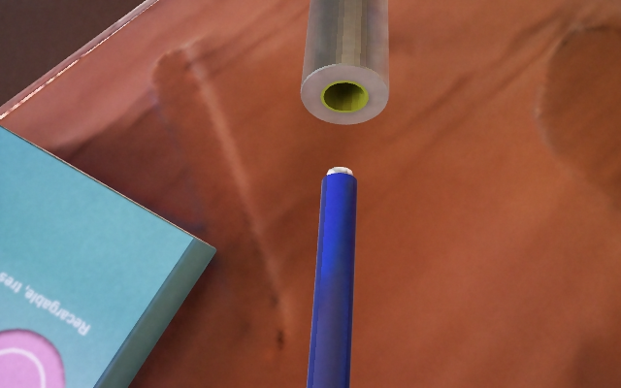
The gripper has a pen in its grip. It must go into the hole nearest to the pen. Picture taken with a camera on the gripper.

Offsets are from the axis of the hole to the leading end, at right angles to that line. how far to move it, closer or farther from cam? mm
farther, 7.7 mm

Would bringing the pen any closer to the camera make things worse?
Yes

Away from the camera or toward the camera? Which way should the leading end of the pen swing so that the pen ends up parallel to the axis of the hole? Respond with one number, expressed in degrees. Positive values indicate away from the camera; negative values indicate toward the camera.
3.3

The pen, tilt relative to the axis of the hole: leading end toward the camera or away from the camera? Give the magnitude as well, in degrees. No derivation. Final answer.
3.3° toward

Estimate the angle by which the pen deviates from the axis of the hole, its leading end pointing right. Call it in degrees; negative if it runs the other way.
0.6

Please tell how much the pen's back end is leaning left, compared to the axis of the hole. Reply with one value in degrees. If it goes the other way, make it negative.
0.6
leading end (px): (340, 172)
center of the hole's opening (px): (344, 97)
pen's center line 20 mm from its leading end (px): (335, 243)
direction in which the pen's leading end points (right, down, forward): [0.08, -0.89, 0.45]
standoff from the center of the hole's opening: 33.2 mm
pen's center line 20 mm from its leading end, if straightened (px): (336, 241)
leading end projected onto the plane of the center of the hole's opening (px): (344, 80)
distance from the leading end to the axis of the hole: 7.7 mm
